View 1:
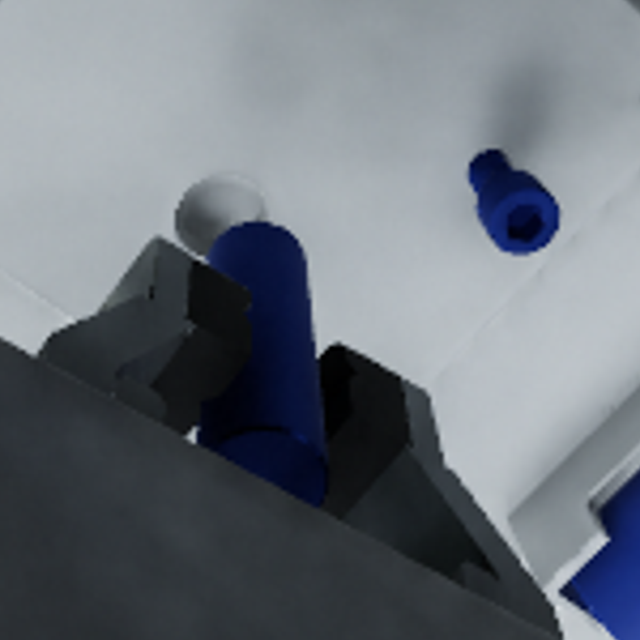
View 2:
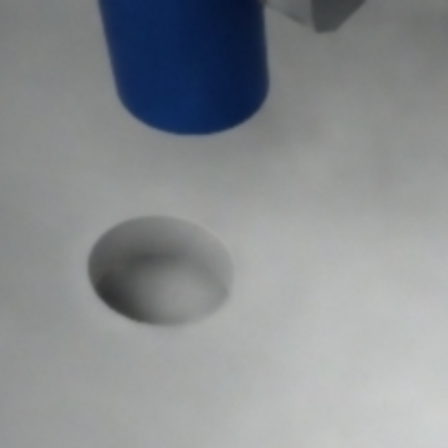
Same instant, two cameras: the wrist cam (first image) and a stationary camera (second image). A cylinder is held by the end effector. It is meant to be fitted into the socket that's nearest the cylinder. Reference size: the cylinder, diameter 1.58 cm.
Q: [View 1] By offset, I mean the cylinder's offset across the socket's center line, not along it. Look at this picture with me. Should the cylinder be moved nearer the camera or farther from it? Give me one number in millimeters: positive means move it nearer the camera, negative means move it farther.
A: -4 mm
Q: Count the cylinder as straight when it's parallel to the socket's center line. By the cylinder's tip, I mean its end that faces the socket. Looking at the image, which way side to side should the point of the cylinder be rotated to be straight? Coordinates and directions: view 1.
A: Left
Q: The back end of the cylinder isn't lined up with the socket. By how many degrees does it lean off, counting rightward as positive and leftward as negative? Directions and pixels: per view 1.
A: -6.6°
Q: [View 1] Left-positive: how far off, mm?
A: -4 mm
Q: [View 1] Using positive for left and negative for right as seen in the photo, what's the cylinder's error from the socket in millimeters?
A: -4 mm
